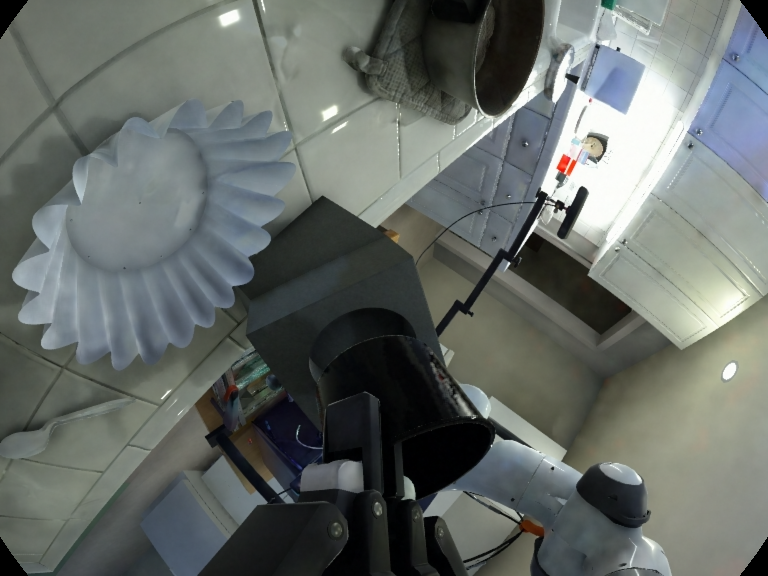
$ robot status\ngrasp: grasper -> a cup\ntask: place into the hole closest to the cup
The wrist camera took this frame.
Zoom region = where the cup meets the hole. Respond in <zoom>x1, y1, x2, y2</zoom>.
<zoom>190, 150, 530, 490</zoom>
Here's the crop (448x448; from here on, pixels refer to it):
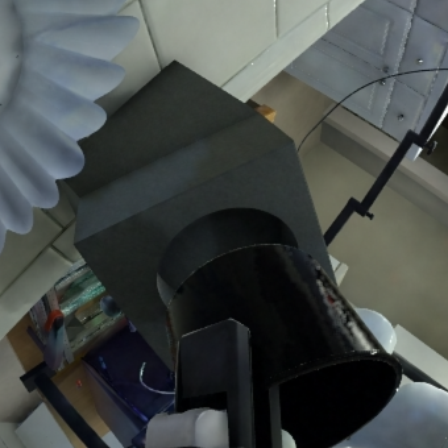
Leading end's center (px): [246, 305]
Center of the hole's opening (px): [230, 273]
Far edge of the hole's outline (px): [252, 319]
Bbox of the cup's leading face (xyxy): [166, 241, 319, 356]
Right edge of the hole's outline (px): [297, 243]
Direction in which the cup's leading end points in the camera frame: [-0.32, -0.48, 0.81]
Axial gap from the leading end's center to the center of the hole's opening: 33.7 mm
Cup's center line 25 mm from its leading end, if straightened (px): [265, 346]
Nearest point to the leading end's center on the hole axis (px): [251, 317]

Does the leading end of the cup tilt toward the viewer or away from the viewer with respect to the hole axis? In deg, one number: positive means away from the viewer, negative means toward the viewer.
-5

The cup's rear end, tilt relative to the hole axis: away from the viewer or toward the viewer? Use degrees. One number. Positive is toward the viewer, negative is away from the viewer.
-5

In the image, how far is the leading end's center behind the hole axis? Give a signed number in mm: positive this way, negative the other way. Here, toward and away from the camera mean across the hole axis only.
-7.9
